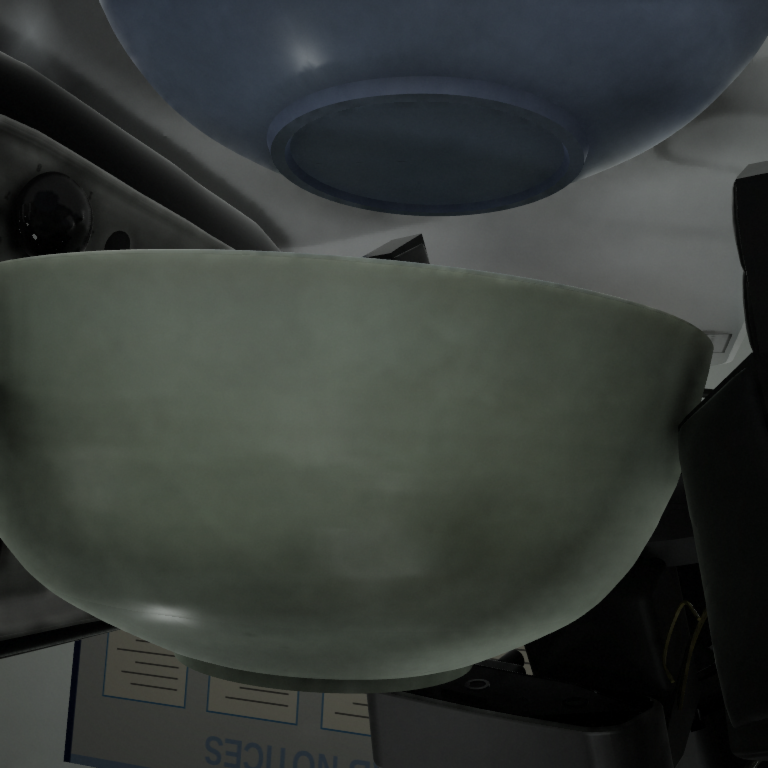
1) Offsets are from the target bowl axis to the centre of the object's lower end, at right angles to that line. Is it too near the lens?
No
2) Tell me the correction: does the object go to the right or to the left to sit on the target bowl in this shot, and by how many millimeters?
To the right, 13.7 millimeters
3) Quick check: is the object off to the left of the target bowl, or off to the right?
It's off to the left.
